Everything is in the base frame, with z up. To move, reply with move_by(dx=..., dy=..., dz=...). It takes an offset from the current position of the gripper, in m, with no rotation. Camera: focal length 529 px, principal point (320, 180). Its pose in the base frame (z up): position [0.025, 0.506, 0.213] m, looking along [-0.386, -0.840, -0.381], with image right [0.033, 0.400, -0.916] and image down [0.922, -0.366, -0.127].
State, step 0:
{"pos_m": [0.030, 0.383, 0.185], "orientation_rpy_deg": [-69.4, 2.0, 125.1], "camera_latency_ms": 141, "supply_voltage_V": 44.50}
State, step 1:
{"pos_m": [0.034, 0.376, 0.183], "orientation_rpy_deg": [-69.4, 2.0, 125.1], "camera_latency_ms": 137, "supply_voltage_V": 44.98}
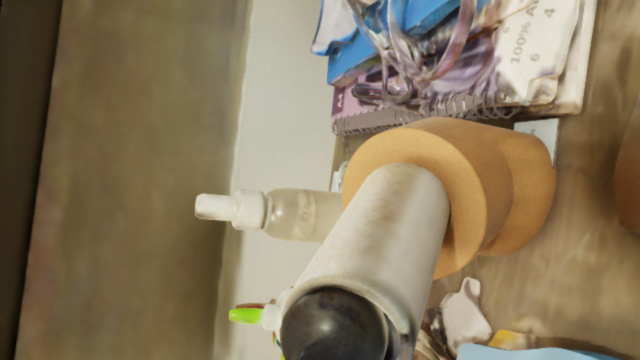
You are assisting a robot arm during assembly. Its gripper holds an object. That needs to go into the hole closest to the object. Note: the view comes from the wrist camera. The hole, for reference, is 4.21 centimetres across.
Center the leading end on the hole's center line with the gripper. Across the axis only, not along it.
move_by(dx=0.002, dy=-0.003, dz=0.000)
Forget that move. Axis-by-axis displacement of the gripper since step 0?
[0.004, -0.007, -0.002]
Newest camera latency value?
137 ms
